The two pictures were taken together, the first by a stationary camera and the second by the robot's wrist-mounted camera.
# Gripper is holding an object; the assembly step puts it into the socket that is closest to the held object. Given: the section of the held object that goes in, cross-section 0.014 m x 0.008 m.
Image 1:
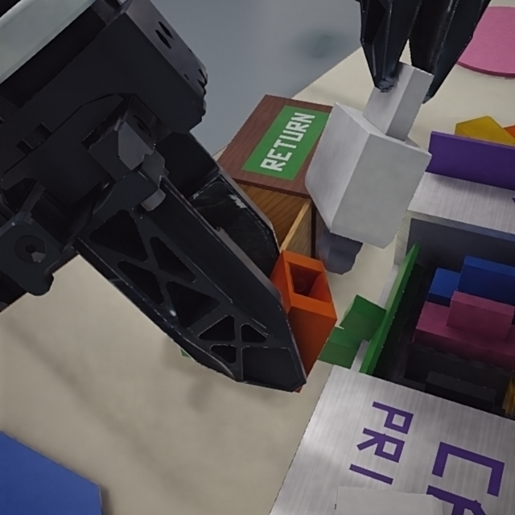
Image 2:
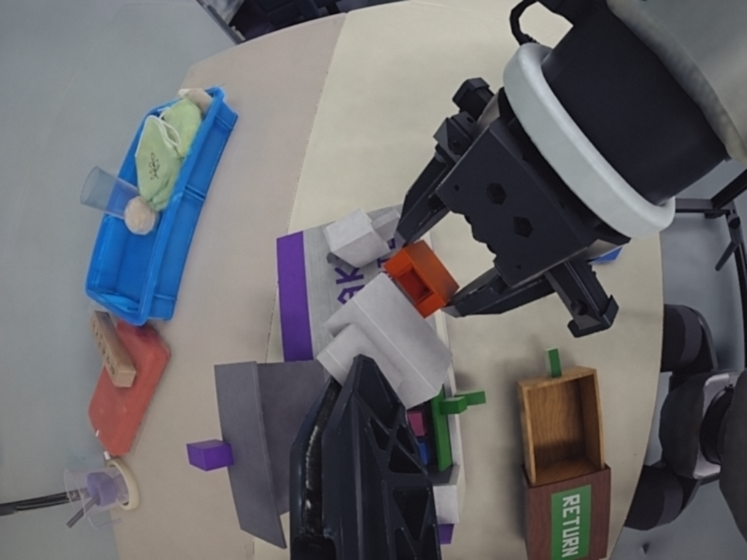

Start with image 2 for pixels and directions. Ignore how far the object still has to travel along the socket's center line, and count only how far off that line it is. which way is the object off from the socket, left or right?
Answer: left

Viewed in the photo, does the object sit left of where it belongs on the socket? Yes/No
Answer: Yes

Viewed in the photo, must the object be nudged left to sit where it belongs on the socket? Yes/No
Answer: No

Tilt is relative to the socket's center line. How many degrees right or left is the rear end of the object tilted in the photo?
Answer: 5° right.

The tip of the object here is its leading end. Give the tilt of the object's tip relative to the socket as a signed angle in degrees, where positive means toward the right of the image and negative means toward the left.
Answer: -5°

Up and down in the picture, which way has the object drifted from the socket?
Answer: Down

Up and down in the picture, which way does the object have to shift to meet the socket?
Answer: Up

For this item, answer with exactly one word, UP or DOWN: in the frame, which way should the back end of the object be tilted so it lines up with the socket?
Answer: UP

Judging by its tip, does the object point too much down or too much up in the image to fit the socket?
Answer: up
